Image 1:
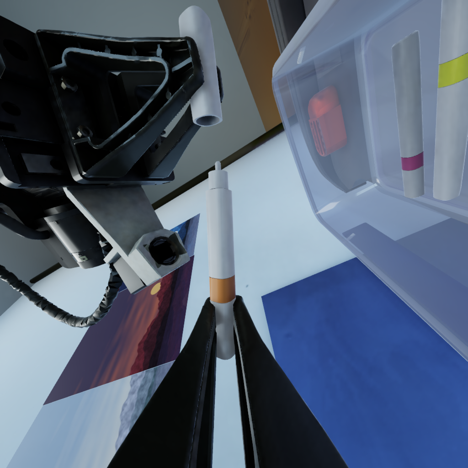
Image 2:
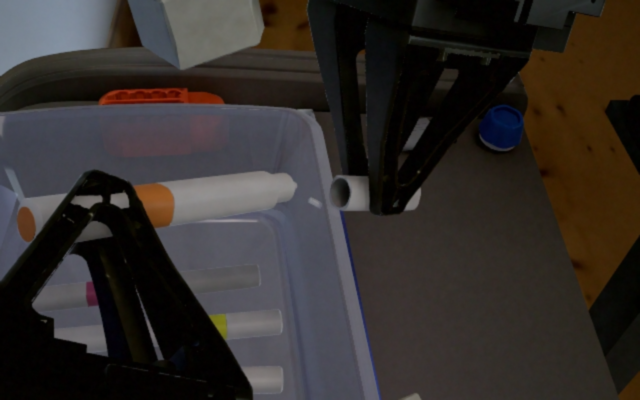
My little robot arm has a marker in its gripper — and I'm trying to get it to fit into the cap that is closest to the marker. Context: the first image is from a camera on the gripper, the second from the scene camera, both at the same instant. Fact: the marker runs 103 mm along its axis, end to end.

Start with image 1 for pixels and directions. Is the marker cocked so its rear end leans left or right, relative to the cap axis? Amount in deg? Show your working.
Leading end at (217, 161)
50 mm back along its center line: (221, 256)
If it were straight, that would be at (229, 250)
The difference has a component of 8.0 px left
At about 1.77 px/mm, that's 8.0 / 1.77 = 4.5 mm
Its rear end leans asin(4.5 / 50) = 5° that way, so its leading end points right
Final answer: Left, 5°
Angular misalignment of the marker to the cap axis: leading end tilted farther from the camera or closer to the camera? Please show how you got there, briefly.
If it were straight, the marker would be seen about 81° from end-on
It's seen about 68° from end-on
Its rear end leans 81 - 68 = 13° closer to the camera, so its leading end points farther from the camera
Final answer: Farther
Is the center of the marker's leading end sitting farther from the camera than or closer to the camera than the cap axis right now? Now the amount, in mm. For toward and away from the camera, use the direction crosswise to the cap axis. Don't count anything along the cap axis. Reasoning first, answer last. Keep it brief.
Image 1: leading end at (217, 161), cap at (207, 120)
Image 2: leading end at (295, 185), cap at (340, 192)
Let g be the gap along the axis, d the offset away from image 1's camera, and s the offset to the right in image 1
s ≈ 2.2 mm
In image 1 it looks 17.8 mm out along the axis: 0.94 g + 0.34 d = 17.8
In image 2 it looks -2.3 mm across the axis (down is positive): -0.81 d + 0.59 s = -2.3
Solving: g = 17.3 mm, d = 4.4 mm
Final answer: Farther, 4.4 mm
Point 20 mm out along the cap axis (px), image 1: (213, 166)
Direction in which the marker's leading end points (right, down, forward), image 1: [-0.04, -1.00, -0.03]
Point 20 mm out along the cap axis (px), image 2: (296, 191)
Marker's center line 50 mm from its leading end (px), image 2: (187, 201)
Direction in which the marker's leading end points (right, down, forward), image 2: [0.65, -0.11, 0.75]
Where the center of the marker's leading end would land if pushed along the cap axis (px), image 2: (333, 186)
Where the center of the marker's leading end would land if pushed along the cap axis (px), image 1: (213, 124)
